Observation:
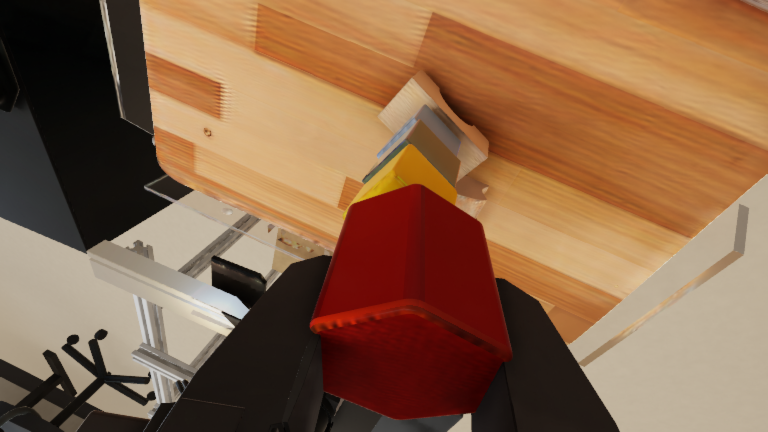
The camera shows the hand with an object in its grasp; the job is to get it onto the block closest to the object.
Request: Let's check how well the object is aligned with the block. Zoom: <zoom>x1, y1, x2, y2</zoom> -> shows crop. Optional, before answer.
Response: <zoom>190, 30, 570, 410</zoom>
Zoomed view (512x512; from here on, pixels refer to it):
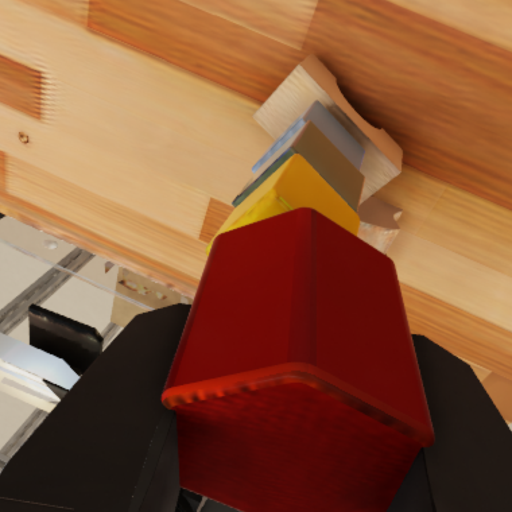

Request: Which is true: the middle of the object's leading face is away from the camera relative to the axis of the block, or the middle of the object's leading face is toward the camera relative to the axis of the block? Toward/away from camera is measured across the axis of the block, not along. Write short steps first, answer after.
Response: Leading end at (296, 286), block at (273, 261)
Gap along the axis ≈ 16.5 mm
Pushed straight on, it lands at (310, 248)
Its miss has a component of 27.0 px toward the camera
Scale that way ≈ 3.19 px/mm
Offset = 27.0 / 3.19 = 8.5 mm
Answer: toward

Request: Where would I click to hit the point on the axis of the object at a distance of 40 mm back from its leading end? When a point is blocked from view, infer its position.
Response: (286, 459)

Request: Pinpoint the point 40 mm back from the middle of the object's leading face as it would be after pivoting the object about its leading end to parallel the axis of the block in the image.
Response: (239, 442)
